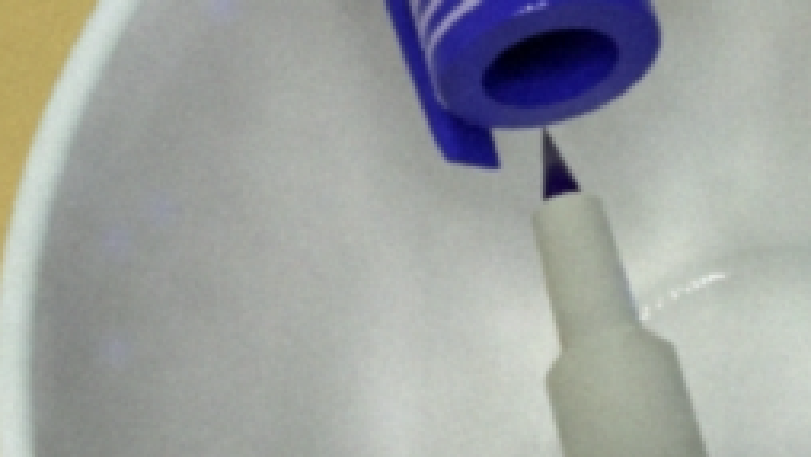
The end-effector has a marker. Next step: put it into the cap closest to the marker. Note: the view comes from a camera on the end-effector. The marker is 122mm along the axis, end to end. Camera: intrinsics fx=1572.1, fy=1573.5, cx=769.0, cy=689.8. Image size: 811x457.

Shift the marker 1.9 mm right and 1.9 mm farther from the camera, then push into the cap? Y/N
No. Swing the marker's rear end 6° farther from the camera, pivoting on its leading end. Then make that move, and guide it straight in.
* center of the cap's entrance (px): (551, 69)
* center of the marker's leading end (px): (541, 120)
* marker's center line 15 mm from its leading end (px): (590, 295)
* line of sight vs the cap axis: 62°
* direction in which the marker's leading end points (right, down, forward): [-0.27, -0.94, 0.20]
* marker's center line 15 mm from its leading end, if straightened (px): (597, 303)
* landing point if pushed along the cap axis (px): (524, 64)
